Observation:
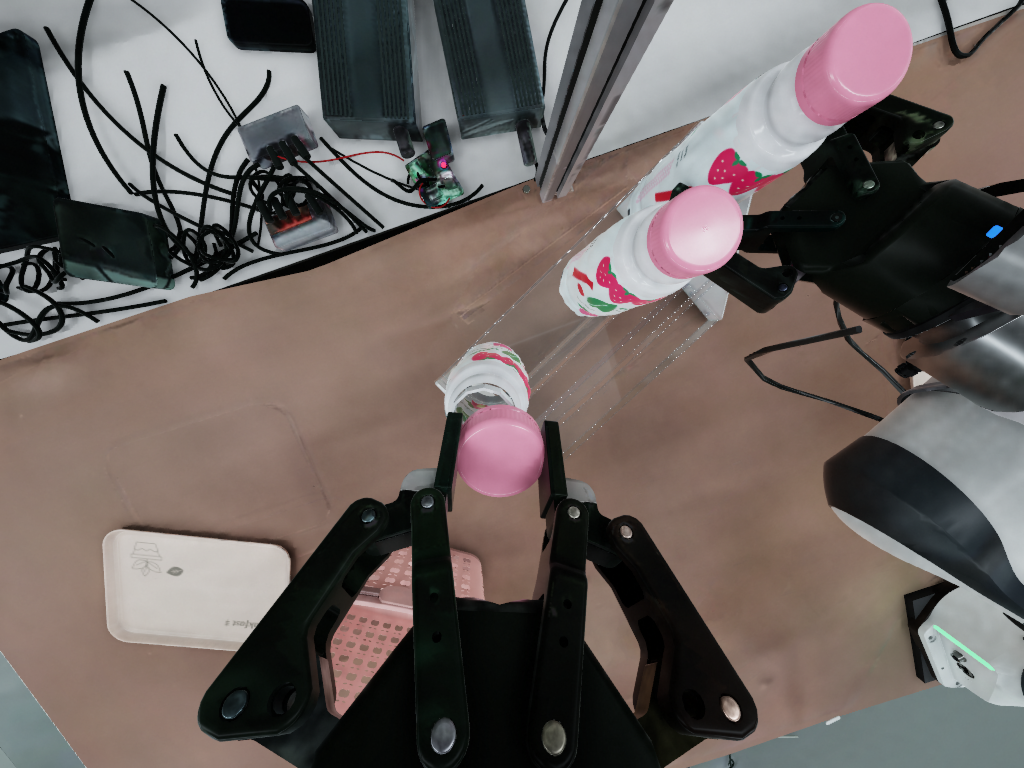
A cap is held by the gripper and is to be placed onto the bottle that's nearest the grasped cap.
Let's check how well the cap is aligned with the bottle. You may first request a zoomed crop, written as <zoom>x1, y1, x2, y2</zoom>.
<zoom>400, 370, 590, 560</zoom>
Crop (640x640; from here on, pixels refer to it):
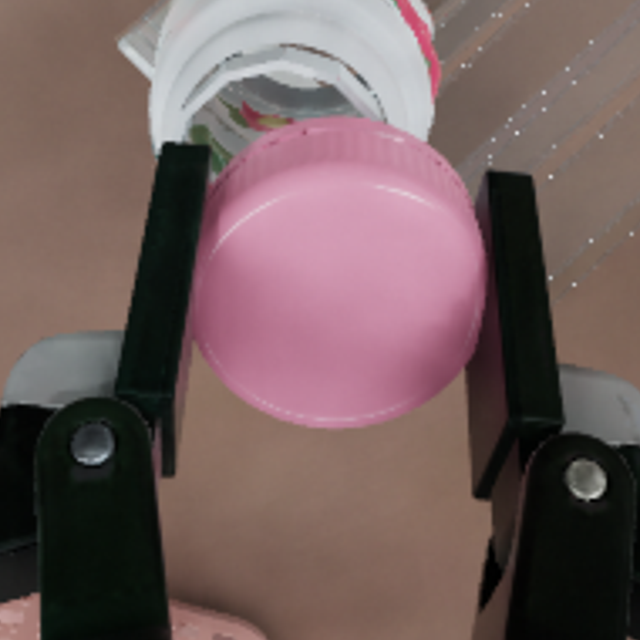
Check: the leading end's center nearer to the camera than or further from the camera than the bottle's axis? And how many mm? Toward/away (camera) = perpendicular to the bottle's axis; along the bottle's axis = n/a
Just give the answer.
7.0 mm further
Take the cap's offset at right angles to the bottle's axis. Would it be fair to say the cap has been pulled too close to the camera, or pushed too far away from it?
pushed
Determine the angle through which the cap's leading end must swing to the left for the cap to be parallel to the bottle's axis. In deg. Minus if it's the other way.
-2
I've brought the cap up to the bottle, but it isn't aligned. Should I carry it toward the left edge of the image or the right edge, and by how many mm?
The left edge, 9.4 mm
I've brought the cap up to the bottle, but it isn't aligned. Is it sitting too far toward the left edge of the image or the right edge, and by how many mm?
The right edge, 9.4 mm
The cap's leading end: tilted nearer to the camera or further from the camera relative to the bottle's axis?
nearer
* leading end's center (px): [337, 246]
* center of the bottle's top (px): [278, 172]
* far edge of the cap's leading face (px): [327, 365]
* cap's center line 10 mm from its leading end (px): [339, 283]
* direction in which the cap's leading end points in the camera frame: [-0.05, -0.33, 0.94]
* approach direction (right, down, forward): [-0.04, -0.16, 0.99]
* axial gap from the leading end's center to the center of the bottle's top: 10.9 mm
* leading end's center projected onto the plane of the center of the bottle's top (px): [337, 221]
